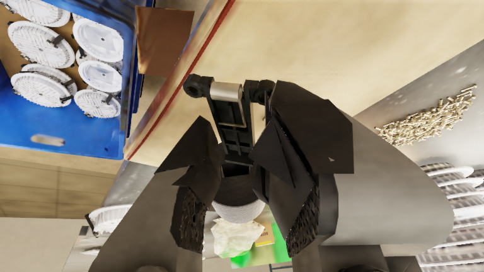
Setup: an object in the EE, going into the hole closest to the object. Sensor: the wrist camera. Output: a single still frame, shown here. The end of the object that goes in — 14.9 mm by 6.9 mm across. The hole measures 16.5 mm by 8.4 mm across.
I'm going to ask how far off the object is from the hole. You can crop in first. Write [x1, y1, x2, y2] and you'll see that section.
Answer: [150, 50, 310, 210]
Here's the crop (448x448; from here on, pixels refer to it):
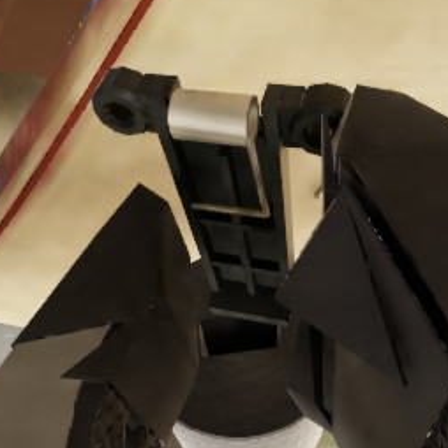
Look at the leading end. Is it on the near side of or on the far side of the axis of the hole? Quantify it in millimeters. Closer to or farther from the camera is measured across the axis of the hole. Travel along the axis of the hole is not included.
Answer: 0.0 mm
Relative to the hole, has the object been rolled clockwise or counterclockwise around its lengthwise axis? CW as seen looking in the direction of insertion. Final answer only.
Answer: clockwise
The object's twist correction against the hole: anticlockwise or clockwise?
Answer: The twist correction is anticlockwise.
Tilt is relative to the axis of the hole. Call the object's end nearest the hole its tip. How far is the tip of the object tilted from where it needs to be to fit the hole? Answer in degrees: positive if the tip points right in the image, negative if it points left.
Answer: +4°
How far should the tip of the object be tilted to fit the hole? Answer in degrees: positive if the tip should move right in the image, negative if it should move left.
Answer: -4°
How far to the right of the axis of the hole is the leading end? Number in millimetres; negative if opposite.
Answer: +3.2
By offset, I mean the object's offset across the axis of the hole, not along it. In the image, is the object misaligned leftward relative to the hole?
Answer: No
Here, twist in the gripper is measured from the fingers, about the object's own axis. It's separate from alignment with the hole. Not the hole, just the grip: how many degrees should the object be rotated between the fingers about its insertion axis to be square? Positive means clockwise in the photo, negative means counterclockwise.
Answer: -15°
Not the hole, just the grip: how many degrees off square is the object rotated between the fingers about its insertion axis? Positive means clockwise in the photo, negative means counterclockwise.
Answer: 15°
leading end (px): (254, 303)
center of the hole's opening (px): (240, 332)
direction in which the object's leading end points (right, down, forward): [0.09, 0.56, 0.82]
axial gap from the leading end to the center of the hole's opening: 11.8 mm
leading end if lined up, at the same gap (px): (236, 305)
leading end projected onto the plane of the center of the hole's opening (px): (255, 330)
